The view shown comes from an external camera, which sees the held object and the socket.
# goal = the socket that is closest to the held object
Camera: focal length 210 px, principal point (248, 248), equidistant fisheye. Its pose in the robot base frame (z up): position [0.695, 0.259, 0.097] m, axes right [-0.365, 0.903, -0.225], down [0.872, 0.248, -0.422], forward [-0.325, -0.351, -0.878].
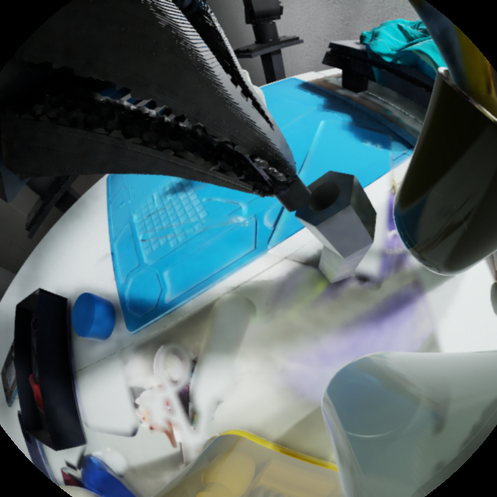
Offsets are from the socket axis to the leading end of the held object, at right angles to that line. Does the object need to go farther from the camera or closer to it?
Farther from the camera, by 5.0 mm.
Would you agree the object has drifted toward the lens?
Yes
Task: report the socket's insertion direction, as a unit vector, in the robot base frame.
[0.00, 0.59, -0.81]
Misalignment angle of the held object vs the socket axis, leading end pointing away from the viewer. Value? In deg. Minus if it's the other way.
-10
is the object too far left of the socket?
yes
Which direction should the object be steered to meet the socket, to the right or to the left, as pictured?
It should be steered to the right.
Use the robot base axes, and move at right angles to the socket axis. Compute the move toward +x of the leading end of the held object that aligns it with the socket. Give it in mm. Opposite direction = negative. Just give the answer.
-9.3
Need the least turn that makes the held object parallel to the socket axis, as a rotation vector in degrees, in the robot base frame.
[-4, 8, 6]
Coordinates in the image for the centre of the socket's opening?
(323, 195)
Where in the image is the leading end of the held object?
(299, 201)
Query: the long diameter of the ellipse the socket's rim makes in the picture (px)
37 px
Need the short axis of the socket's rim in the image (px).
23 px
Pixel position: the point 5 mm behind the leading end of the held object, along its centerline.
(290, 190)
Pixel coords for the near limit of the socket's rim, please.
(332, 204)
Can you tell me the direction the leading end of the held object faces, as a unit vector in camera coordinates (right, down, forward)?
[0.68, 0.62, 0.39]
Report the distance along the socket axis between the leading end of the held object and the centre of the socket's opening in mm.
8.8 mm
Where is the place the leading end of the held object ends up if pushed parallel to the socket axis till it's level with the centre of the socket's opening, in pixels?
(312, 216)
